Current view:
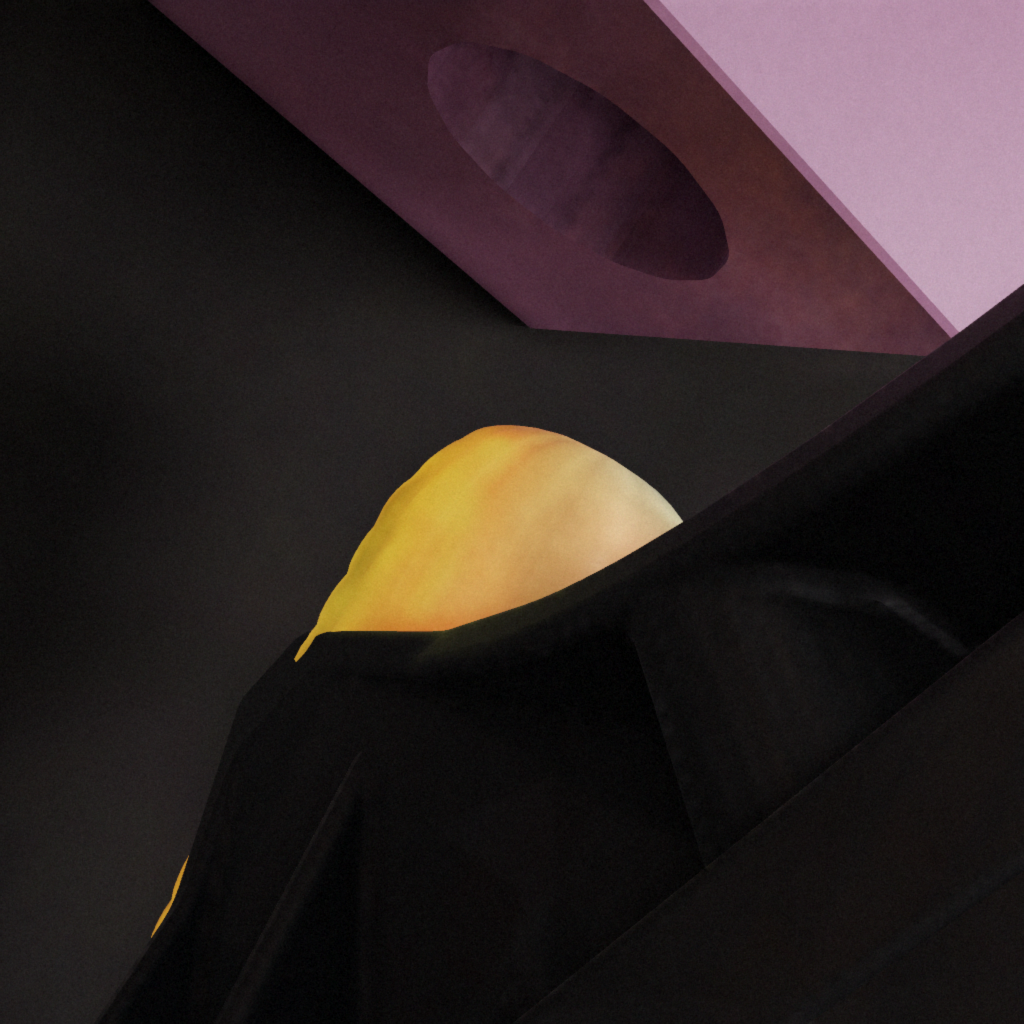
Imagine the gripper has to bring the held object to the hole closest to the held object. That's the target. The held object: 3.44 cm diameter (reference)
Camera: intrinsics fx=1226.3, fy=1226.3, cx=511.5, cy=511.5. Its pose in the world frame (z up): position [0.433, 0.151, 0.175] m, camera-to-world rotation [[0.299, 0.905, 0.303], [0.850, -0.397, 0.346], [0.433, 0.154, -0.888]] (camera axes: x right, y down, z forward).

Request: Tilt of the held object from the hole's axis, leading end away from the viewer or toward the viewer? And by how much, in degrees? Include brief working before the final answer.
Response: Leading end at [608, 457]
10 mm back along its center line: [558, 544]
If it were straight, that would be at [554, 541]
The difference has a component of 0.8 px away from the viewer
At about 1.47 px/mm, that's 0.8 / 1.47 = 0.5 mm
Its rear end leans asin(0.5 / 10) = 3° that way, so its leading end points toward the viewer
Final answer: 3° toward
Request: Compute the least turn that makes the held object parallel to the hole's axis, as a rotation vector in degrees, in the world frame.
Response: [-1, -1, -4]
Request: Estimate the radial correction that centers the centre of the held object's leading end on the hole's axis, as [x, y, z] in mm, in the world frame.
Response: [-12.8, -8.4, -12.5]
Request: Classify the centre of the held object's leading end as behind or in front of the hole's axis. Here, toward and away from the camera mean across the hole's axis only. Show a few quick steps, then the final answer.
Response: Leading end at [608, 457], hole at [574, 171]
Gap along the axis ≈ 24.5 mm
Pushed straight in, it lands at [737, 259]
Its miss has a component of 18.9 px toward the viewer
Scale that way ≈ 3.72 px/mm
Offset = 18.9 / 3.72 = 5.1 mm
Final answer: In front
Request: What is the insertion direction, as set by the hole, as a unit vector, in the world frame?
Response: [-0.55, 0.83, 0.00]
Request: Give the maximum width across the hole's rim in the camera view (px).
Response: 359
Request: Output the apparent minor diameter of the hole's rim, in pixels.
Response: 136
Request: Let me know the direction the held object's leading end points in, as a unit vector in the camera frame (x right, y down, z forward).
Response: [0.50, -0.86, 0.07]
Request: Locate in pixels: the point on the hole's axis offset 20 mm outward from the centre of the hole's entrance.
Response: [470, 325]
